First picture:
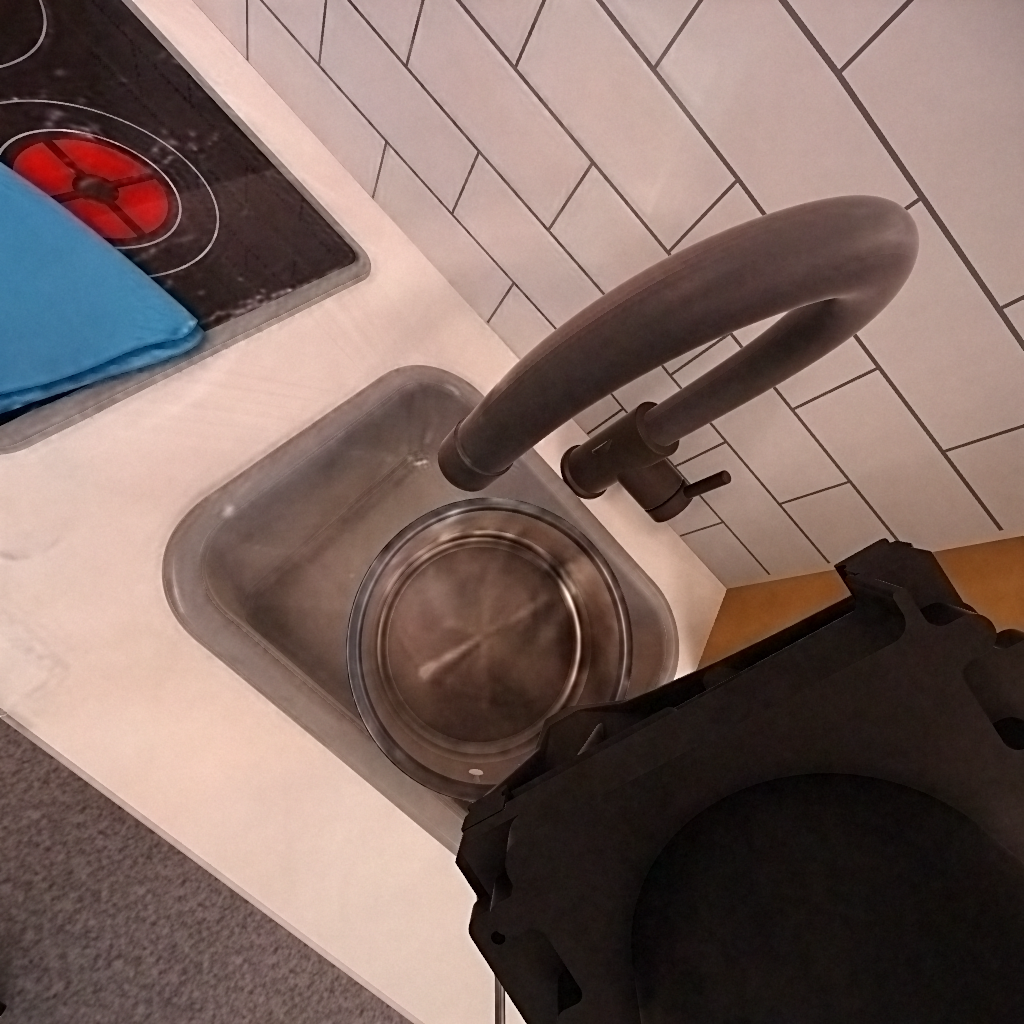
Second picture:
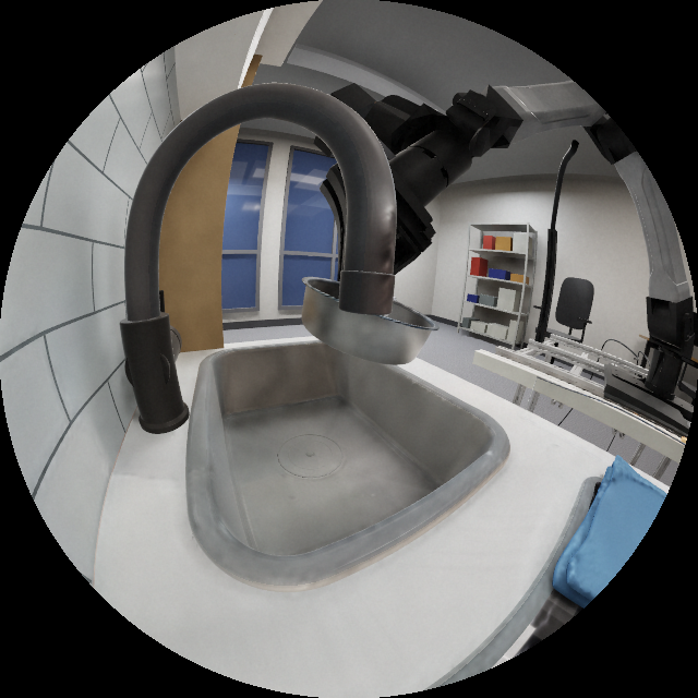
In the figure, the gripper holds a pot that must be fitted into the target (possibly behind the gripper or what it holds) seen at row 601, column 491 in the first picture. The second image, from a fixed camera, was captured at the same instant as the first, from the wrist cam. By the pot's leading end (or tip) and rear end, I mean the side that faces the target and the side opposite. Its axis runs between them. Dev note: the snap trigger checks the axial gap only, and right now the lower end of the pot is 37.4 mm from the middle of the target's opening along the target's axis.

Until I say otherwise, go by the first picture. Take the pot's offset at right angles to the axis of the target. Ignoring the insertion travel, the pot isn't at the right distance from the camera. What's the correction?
Move it farther from the camera.
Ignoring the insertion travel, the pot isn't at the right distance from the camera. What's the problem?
It's too close to the camera.
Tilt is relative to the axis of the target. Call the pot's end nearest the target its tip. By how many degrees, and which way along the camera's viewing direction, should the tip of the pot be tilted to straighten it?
15° toward the camera
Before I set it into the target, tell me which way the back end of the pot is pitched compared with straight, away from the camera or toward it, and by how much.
Toward the camera by 15°
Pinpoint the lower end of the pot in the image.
(484, 638)
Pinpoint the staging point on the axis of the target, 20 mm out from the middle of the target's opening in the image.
(510, 595)
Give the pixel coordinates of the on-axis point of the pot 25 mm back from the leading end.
(497, 635)
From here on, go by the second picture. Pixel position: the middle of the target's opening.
(317, 388)
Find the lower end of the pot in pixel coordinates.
(358, 337)
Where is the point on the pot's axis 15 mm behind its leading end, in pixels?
(365, 318)
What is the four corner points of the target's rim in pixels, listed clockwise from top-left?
(207, 352), (342, 339), (510, 433), (223, 576)
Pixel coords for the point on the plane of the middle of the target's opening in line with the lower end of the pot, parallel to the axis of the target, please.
(354, 383)
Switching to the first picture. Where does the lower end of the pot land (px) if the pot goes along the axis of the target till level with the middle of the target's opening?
(450, 643)
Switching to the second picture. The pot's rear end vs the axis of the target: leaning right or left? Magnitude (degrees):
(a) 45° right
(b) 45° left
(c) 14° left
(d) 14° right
d
